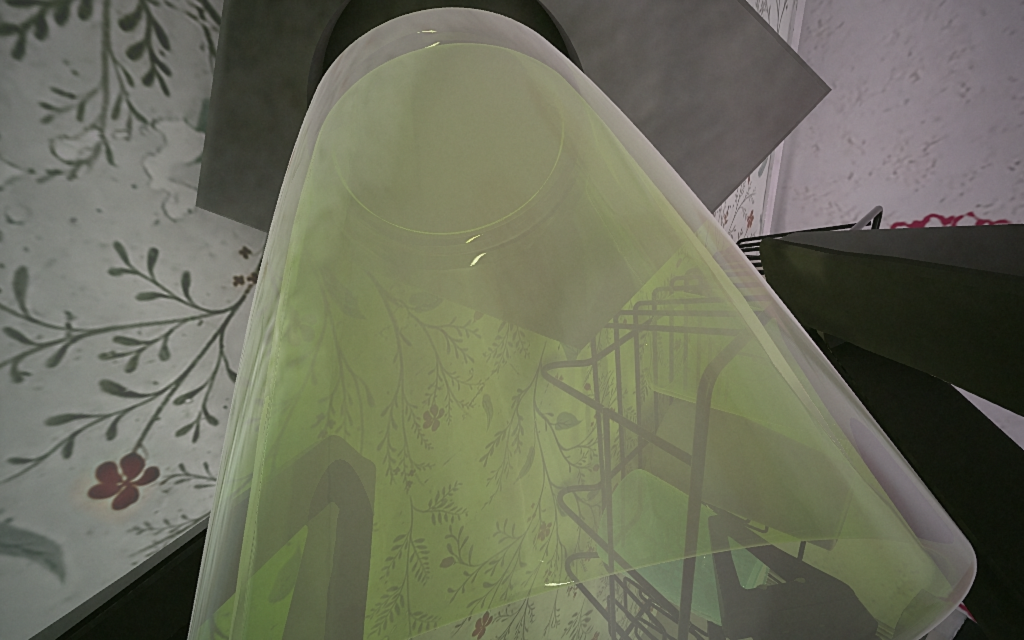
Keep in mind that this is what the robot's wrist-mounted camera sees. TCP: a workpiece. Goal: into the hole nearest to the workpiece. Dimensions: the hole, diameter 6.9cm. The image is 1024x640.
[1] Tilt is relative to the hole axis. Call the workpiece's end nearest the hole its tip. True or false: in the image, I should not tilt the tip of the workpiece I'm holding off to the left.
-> True
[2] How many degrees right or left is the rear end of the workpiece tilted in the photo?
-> 9° right.
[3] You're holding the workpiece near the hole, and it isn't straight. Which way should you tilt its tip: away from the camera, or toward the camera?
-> away
